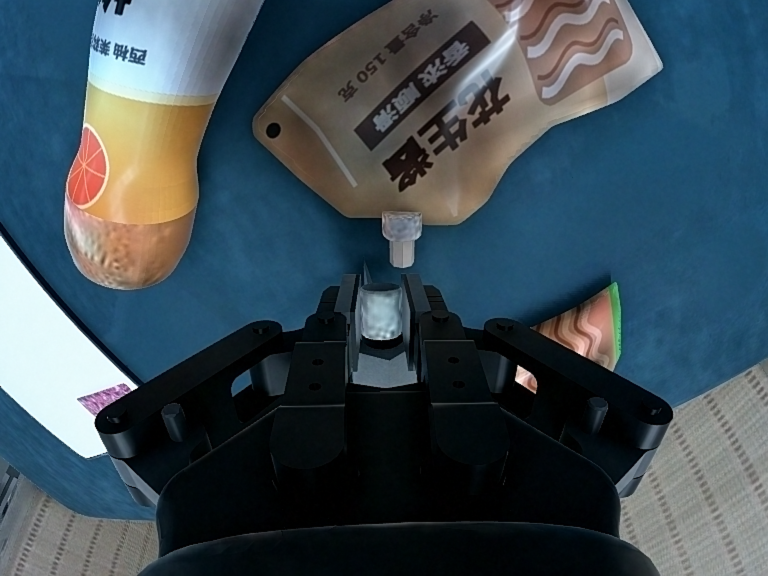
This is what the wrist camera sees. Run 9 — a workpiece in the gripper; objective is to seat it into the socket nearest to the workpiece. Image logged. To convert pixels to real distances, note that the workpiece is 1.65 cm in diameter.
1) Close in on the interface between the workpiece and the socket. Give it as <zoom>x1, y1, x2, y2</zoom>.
<zoom>270, 260, 430, 420</zoom>
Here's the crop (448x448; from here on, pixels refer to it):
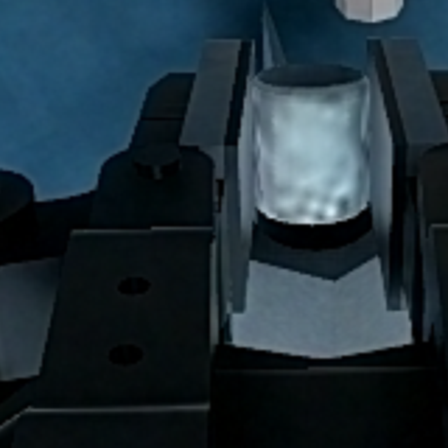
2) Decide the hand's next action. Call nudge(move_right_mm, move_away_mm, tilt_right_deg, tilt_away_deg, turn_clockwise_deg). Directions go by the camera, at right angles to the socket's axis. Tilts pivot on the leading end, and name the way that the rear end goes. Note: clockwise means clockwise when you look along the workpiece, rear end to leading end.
nudge(0.6, 5.9, -1, -21, 0)
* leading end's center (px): [311, 207]
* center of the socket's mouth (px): [315, 206]
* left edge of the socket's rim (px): [251, 208]
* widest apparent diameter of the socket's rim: 127 px
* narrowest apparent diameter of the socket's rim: 83 px
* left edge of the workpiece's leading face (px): [253, 207]
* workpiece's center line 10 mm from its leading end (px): [311, 139]
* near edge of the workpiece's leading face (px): [312, 228]
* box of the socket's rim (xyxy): [252, 166, 379, 250]
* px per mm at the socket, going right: 6.8
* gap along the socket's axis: 5 mm
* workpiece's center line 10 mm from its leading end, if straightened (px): [310, 151]
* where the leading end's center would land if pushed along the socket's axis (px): [312, 233]
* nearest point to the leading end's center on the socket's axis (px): [315, 180]
